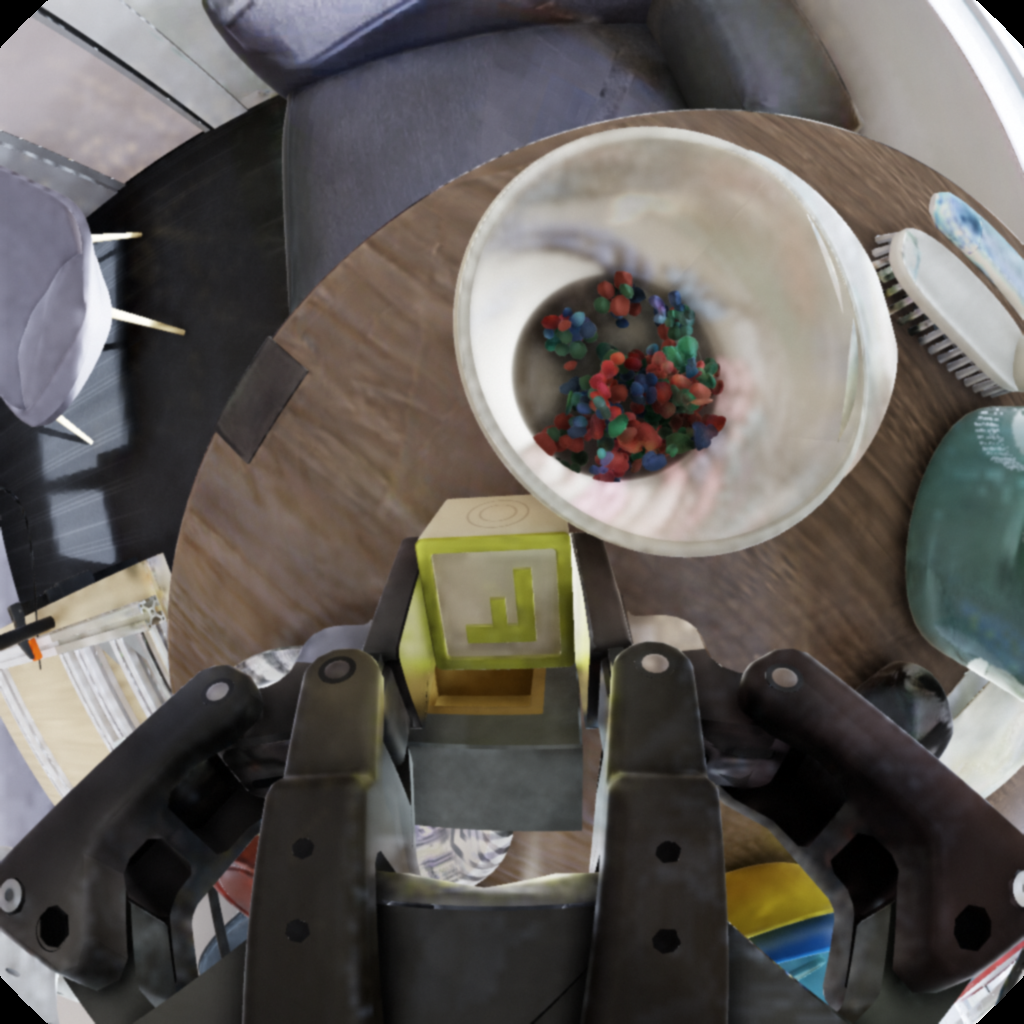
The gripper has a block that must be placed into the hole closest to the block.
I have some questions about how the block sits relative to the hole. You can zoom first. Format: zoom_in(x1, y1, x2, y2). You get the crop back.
zoom_in(330, 400, 730, 800)
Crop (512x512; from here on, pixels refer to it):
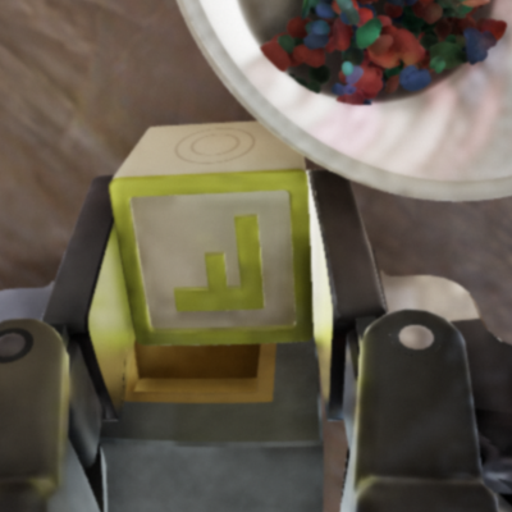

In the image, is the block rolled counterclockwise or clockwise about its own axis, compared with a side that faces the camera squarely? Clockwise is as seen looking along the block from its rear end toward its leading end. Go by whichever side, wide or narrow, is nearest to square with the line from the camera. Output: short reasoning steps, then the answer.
Across its leading end, its midline runs from (152, 298) to (308, 293)
Square to the camera, that would run from (151, 302) to (307, 289)
So it's rolled about 6° clockwise
So: Clockwise

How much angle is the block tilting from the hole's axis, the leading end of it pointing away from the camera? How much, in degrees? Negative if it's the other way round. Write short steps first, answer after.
If it were straight, the block would be seen about 66° from end-on
It's seen about 59° from end-on
Its rear end leans 66 - 59 = 7° closer to the camera, so its leading end points farther from the camera
So: 7

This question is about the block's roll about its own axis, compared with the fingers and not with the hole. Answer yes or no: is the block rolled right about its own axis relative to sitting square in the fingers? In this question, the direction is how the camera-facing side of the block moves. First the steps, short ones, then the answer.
Across its leading end, its midline runs from (152, 298) to (308, 293)
Square in the fingers, that would run from (151, 299) to (308, 291)
So it's rolled about 3° left
So: No

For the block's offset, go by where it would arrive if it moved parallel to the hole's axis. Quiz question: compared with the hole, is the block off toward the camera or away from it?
Toward it

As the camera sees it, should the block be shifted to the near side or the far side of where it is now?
the far side
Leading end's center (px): (229, 296)
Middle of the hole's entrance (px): (183, 347)
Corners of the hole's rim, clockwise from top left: (129, 311), (264, 310), (255, 392), (85, 389)
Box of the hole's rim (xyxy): [85, 310, 264, 392]
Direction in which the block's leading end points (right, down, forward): [0.07, 0.96, 0.28]
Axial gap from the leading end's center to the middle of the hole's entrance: 11.4 mm
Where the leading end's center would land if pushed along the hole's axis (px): (234, 350)
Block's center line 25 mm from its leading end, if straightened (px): (219, 163)
